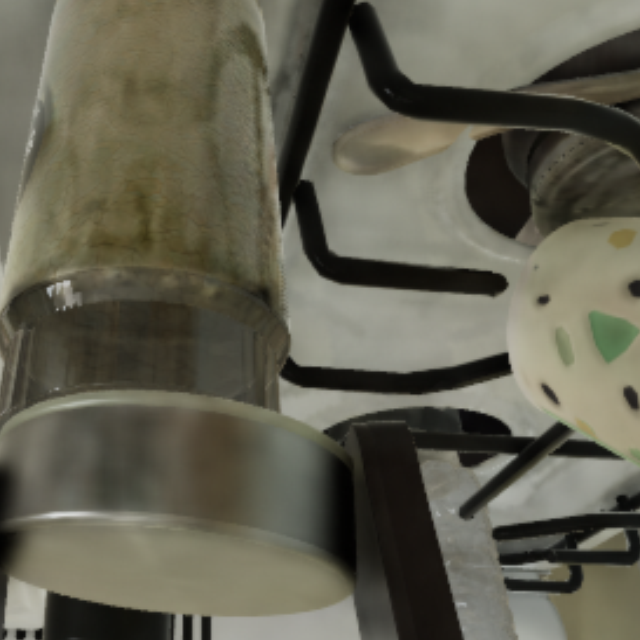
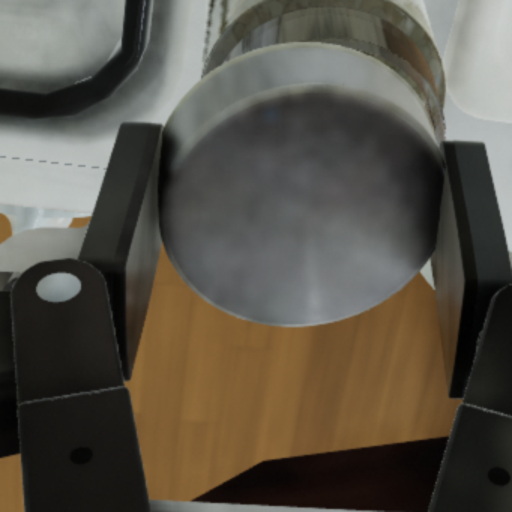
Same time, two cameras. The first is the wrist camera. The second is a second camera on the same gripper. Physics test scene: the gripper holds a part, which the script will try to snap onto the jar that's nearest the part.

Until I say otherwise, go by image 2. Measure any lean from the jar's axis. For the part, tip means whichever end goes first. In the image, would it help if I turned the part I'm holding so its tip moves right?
Yes
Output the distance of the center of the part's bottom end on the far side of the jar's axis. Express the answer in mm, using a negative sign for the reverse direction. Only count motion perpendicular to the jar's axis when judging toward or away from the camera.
1.9
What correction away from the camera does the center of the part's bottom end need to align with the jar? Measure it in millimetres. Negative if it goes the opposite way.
-1.9
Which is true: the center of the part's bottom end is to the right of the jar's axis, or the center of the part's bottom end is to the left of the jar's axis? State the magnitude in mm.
Left, 5.5 mm
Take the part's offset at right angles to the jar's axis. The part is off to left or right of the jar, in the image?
Left
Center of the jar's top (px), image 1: (138, 447)
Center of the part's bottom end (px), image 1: (175, 462)
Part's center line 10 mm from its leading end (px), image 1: (167, 544)
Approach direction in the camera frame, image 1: [0.01, -0.77, 0.64]
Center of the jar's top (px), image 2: (328, 143)
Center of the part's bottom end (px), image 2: (296, 165)
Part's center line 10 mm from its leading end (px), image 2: (304, 201)
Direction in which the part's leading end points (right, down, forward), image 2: [-0.12, -0.47, 0.88]
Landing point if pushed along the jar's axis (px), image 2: (296, 155)
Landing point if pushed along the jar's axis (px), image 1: (175, 440)
